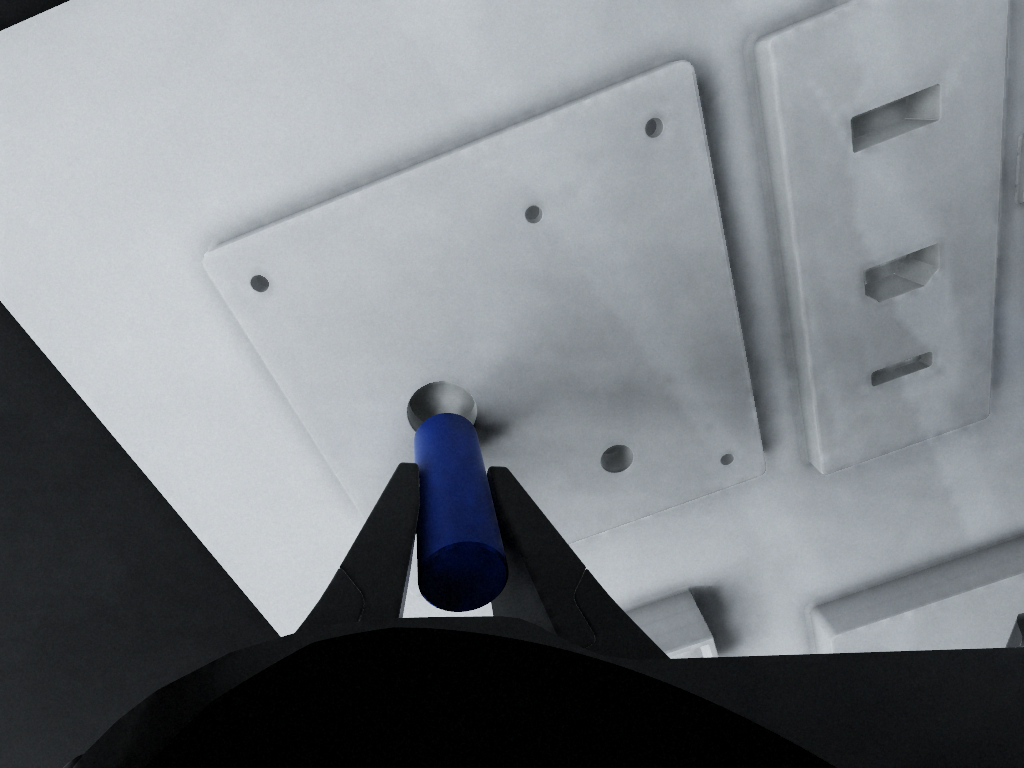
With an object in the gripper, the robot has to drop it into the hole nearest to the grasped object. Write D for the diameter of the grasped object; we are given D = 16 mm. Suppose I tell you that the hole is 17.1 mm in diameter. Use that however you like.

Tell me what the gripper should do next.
Tilt the object's tail end 3.3° left, pivoting on its leading end. Move the object 0.9 mm left and 6.7 mm towards the camera. Then slide it straight in.
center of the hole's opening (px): (442, 412)
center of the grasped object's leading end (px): (446, 440)
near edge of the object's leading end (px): (445, 411)
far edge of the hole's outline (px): (442, 442)
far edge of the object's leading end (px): (446, 467)
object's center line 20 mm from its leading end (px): (451, 485)
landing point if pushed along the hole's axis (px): (445, 435)
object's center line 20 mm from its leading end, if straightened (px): (446, 488)
